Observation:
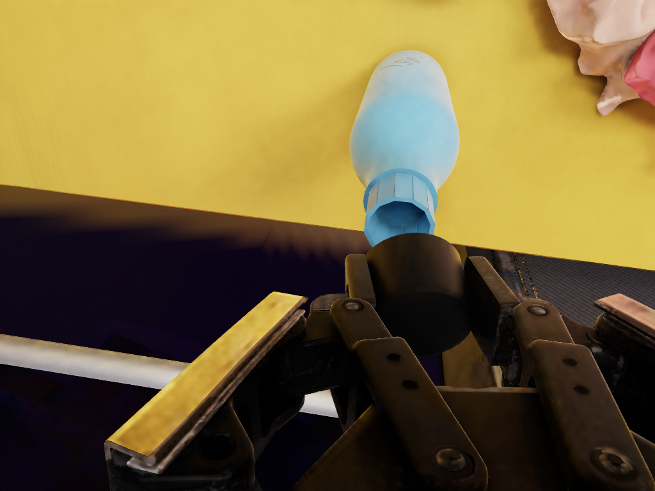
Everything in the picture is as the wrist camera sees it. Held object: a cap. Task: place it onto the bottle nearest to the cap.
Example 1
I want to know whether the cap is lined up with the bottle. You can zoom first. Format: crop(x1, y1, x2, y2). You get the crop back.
crop(280, 90, 560, 370)
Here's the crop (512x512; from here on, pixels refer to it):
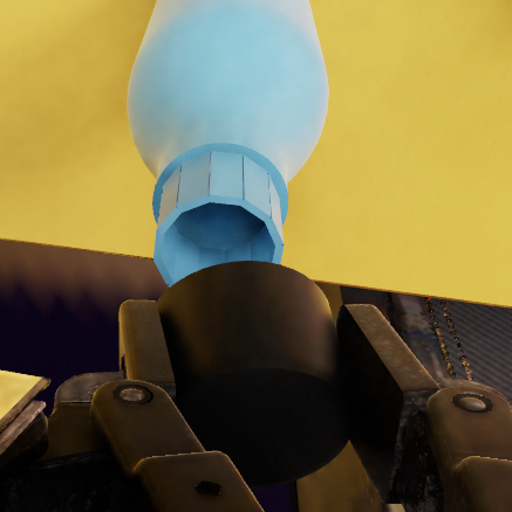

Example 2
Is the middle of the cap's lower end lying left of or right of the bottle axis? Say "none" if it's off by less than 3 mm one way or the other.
right

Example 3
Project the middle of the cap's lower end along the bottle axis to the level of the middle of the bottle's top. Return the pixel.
(236, 235)

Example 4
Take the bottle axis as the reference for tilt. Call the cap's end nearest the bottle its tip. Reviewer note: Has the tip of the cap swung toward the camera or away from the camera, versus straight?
The tip has swung 10° toward the camera.

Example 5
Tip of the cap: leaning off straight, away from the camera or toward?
Toward

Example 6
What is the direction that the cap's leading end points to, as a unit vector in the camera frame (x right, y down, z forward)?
[0.01, -0.68, 0.73]

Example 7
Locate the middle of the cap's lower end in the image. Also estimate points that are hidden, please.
(237, 328)

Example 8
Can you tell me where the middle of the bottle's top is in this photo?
(217, 252)

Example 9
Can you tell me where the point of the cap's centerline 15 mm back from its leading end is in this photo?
(247, 384)

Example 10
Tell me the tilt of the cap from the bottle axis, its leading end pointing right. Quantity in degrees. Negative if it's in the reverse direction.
-7

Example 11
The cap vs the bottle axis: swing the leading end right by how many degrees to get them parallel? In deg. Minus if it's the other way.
7

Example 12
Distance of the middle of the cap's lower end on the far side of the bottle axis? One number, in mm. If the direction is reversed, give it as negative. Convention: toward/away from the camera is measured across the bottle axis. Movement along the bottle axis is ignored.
-4.9
